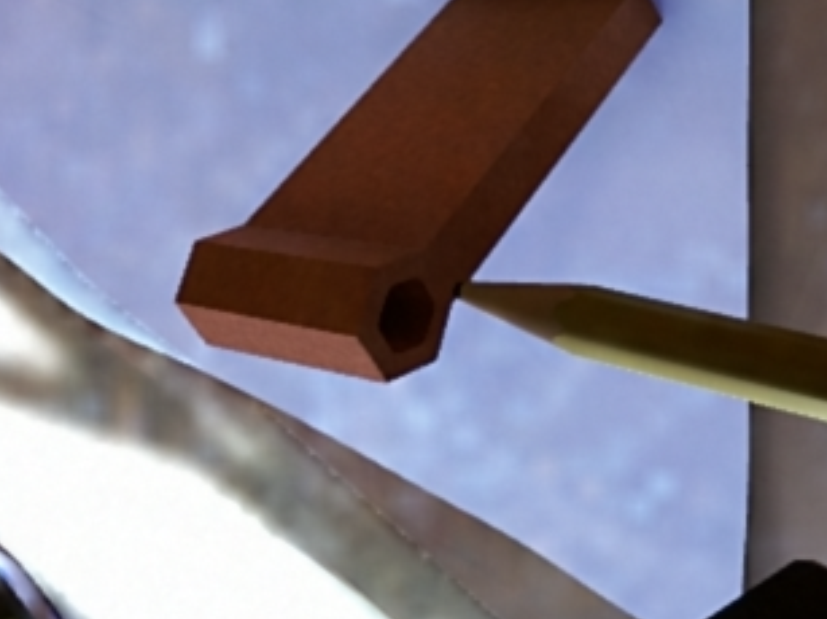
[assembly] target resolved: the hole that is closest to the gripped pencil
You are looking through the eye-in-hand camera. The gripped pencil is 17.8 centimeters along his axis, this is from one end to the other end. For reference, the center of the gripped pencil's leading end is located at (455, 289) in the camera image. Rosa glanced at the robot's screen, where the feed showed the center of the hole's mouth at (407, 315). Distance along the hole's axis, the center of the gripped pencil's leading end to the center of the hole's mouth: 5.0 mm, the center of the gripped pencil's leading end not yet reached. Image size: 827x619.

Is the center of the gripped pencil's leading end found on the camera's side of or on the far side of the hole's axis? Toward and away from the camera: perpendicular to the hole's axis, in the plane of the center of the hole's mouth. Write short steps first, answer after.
Leading end at (455, 289), hole at (407, 315)
Gap along the axis ≈ 5.0 mm
Pushed straight in, it lands at (424, 284)
Its miss has a component of 11.3 px away from the camera
Scale that way ≈ 6.44 px/mm
Offset = 11.3 / 6.44 = 1.8 mm
=> far side

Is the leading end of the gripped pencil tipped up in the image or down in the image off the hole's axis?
up

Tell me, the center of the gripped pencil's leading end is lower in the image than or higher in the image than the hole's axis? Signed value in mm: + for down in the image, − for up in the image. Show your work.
Leading end at (455, 289), hole at (407, 315)
Gap along the axis ≈ 5.0 mm
Pushed straight in, it lands at (424, 284)
Its miss has a component of 33.5 px up in the image
Scale that way ≈ 9.2 px/mm
Offset = 33.5 / 9.2 = 3.6 mm
=> -3.6

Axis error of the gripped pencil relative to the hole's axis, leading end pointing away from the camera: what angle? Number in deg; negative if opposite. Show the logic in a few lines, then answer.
If it were straight, the gripped pencil would be seen about 45° from end-on
It's seen about 54° from end-on
Its back end leans 54 - 45 = 9° away from the camera, so its leading end points towards the camera
=> -9

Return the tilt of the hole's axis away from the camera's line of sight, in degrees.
43°
